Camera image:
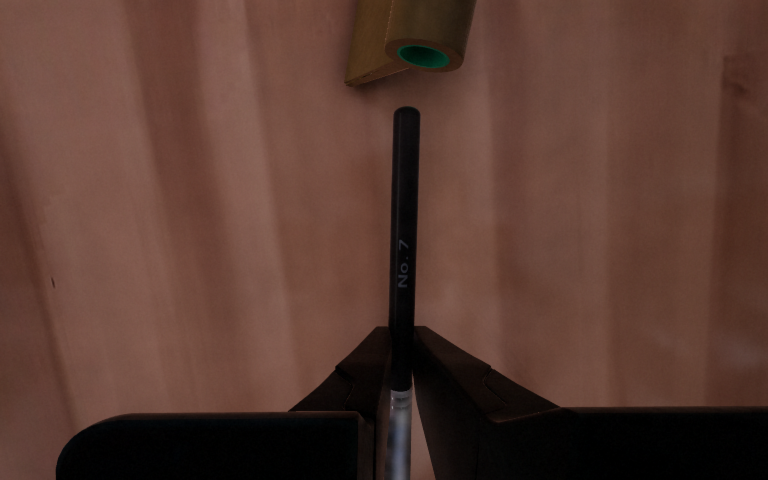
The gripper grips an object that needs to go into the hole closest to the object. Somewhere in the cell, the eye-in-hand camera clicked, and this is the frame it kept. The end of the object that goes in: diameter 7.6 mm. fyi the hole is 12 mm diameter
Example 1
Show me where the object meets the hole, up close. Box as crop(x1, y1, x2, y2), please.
crop(280, 0, 500, 220)
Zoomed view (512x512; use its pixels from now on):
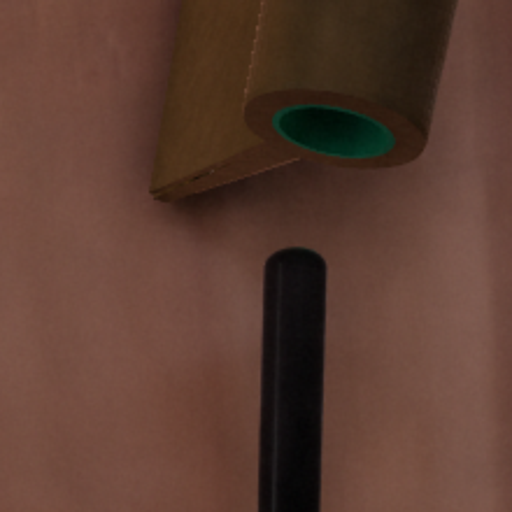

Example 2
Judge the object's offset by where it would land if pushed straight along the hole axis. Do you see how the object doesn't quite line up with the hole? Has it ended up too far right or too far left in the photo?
It's ended up too far left.

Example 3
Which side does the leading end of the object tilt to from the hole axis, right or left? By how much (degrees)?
left, 10.3°

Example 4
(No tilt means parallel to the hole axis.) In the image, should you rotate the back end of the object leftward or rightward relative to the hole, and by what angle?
Leftward, 10.3°

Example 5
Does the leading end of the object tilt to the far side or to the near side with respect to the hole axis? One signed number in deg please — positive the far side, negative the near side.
-4.4

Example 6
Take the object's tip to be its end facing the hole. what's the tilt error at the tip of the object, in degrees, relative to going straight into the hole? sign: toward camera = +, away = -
+4.4°

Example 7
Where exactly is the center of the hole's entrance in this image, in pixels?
(333, 133)

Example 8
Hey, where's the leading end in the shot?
(295, 247)

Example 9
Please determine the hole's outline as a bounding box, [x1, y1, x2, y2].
[279, 107, 387, 155]

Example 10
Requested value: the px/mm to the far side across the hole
3.6

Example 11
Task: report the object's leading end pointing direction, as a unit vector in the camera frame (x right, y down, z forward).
[0.01, -0.98, -0.22]

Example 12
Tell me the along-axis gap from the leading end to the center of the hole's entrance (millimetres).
12.3 mm

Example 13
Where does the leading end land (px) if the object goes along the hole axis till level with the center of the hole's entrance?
(318, 130)
